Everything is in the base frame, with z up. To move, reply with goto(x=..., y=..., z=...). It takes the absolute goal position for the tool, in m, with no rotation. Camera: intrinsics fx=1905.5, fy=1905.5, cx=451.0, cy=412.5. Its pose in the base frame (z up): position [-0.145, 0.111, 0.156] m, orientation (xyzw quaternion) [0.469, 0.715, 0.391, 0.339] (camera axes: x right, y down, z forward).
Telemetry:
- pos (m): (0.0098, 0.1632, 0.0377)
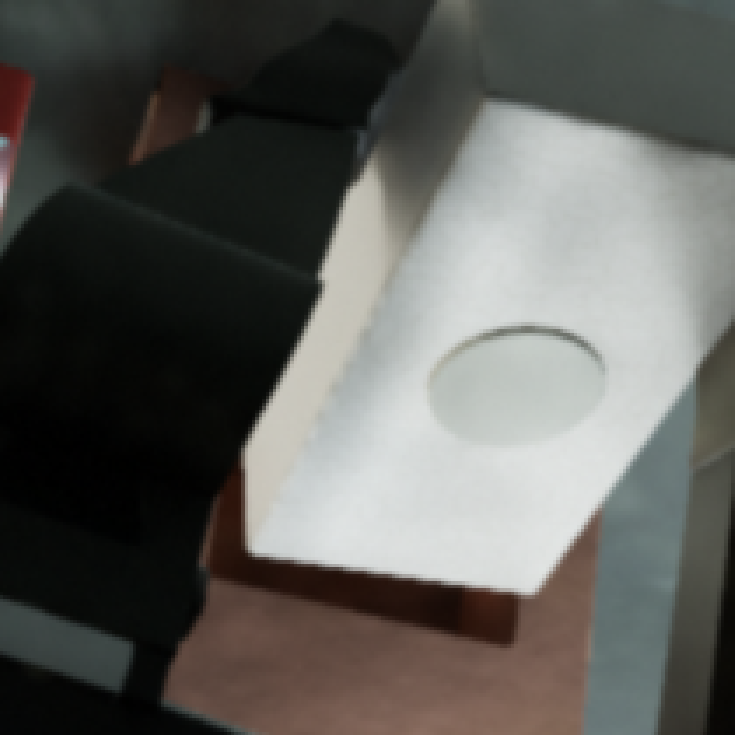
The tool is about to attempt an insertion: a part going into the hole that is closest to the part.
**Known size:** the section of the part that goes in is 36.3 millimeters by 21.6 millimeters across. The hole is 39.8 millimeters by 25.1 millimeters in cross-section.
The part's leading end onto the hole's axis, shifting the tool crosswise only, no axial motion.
goto(x=0.0098, y=0.1644, z=0.0358)
